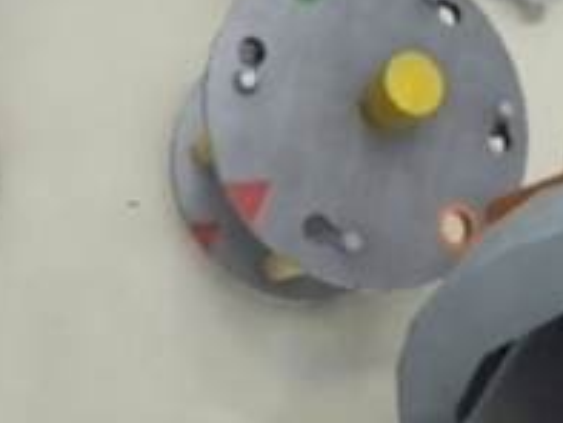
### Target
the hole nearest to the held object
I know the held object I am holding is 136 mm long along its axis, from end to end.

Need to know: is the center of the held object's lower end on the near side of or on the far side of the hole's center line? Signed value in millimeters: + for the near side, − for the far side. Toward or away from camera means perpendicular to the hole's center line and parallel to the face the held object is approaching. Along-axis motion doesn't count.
-4.4

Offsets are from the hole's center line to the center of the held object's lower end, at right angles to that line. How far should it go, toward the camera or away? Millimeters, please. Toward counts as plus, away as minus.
+4.4 mm
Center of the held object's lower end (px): [494, 216]
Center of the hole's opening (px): [457, 226]
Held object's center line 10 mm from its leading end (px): [509, 211]
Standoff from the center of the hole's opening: 19.6 mm
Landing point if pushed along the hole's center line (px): [467, 224]
